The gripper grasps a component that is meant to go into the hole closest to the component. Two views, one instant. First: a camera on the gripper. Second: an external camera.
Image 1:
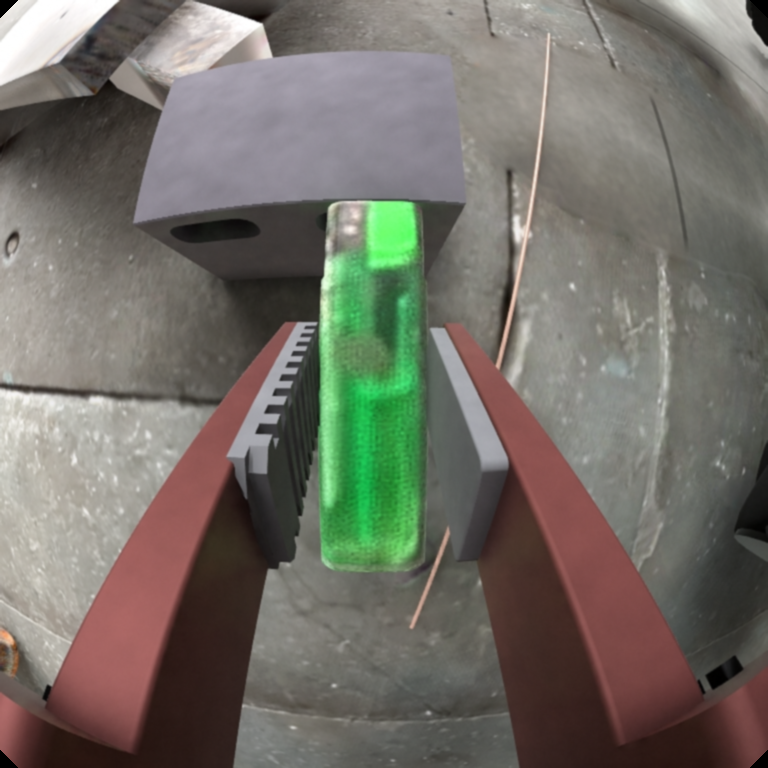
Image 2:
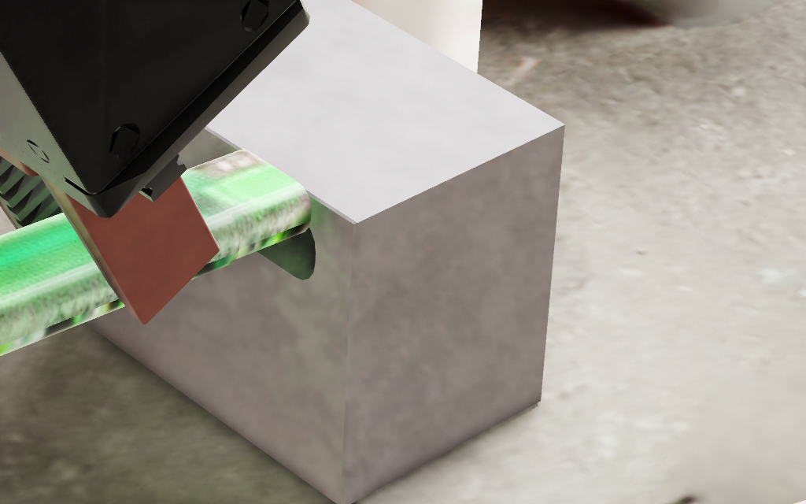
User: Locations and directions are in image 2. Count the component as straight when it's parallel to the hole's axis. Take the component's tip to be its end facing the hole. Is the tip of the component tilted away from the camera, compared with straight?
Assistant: Yes
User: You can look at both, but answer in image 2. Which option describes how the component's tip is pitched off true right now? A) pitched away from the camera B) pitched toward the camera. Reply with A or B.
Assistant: A
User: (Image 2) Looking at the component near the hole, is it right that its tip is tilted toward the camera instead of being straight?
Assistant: No
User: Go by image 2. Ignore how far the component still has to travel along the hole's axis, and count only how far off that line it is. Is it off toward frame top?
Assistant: Yes
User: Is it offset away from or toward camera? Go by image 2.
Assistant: Toward
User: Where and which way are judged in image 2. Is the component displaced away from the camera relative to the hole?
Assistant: No
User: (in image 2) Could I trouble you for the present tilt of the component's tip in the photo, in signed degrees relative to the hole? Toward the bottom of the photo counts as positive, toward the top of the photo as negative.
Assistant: +3°
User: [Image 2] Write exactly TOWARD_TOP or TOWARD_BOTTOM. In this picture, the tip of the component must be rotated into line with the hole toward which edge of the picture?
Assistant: TOWARD_TOP
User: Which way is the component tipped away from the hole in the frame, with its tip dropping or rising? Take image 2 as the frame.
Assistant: dropping
